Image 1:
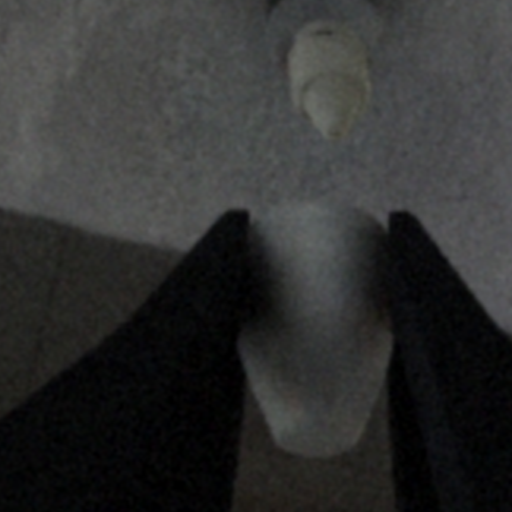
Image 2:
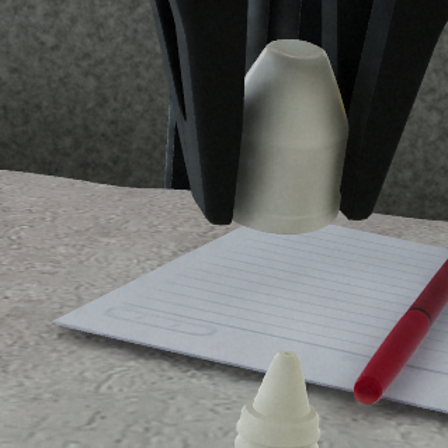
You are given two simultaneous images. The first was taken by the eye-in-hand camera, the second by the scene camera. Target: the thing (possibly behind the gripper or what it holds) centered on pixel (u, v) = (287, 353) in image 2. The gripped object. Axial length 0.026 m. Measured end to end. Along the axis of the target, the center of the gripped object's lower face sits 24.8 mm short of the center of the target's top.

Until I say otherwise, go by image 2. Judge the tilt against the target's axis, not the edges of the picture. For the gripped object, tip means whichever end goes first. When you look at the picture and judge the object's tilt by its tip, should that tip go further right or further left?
The tip should go further right.
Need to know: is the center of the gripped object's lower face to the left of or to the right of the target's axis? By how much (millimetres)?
left, 4 mm
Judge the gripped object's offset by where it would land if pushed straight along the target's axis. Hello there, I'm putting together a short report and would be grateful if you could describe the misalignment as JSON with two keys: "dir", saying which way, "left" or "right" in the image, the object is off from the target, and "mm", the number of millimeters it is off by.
{"dir": "left", "mm": 4}
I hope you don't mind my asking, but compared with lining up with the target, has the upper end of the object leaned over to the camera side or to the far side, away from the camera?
Camera side
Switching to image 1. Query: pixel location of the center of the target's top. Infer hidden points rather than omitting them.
(335, 133)
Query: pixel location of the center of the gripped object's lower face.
(315, 243)
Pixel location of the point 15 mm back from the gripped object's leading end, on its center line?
(316, 351)
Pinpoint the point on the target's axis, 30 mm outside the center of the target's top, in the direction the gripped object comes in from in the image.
(345, 273)
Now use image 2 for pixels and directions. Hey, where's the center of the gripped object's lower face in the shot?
(276, 203)
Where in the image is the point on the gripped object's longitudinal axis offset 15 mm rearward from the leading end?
(288, 115)
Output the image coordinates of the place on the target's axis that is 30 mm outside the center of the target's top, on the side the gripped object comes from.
(303, 172)
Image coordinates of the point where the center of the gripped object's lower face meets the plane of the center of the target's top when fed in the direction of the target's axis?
(264, 353)
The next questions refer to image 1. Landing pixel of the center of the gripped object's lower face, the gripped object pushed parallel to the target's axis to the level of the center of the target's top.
(312, 132)
